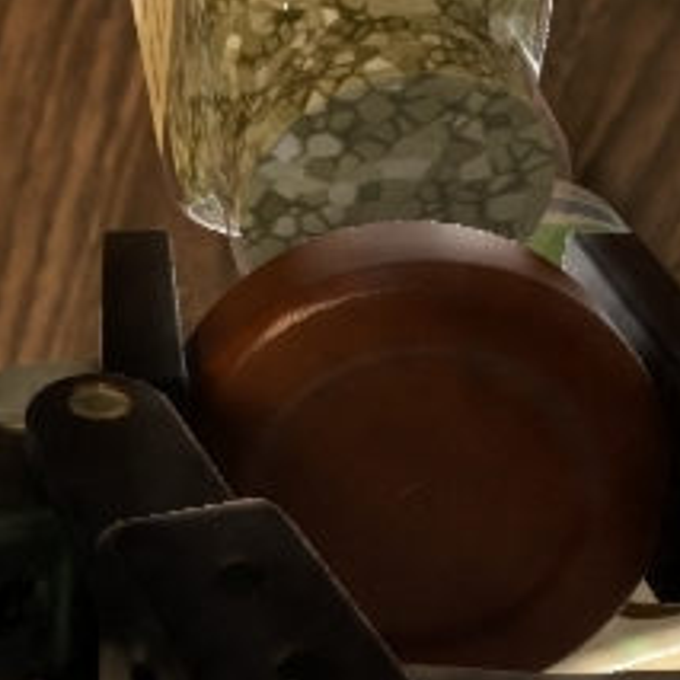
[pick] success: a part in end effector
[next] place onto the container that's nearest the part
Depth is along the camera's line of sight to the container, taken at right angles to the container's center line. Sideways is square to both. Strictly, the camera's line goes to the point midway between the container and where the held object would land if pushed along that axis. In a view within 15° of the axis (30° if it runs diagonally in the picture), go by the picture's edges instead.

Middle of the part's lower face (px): (395, 441)
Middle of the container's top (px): (399, 211)
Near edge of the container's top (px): (356, 80)
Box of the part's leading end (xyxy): [158, 219, 638, 641]
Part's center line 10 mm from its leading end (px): (413, 494)
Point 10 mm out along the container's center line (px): (422, 273)
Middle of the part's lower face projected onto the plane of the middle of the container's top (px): (332, 244)
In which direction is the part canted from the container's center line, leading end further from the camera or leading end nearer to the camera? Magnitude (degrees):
22° further
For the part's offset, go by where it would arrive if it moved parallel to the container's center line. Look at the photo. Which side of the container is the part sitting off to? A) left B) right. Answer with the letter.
A
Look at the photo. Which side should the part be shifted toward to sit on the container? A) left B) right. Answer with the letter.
B
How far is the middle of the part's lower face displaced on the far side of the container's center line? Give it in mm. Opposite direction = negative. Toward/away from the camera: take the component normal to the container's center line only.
1.5
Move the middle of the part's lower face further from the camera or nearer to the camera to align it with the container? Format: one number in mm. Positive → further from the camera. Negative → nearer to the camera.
-1.5
